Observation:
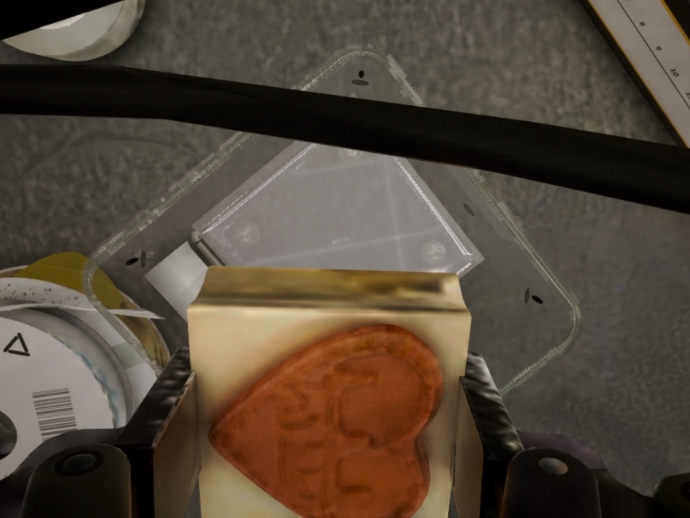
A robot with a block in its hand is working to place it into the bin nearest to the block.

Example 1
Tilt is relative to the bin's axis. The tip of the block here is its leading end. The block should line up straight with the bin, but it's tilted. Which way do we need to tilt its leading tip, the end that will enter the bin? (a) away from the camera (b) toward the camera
a
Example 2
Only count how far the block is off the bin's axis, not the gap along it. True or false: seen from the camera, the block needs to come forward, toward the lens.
True
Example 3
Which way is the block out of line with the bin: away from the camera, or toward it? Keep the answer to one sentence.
It is out of line away from the camera.
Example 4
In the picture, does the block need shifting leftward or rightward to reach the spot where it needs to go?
It needs shifting rightward.
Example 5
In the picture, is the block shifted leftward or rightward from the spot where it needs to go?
It's shifted leftward.
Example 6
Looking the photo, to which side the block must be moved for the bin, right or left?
Right
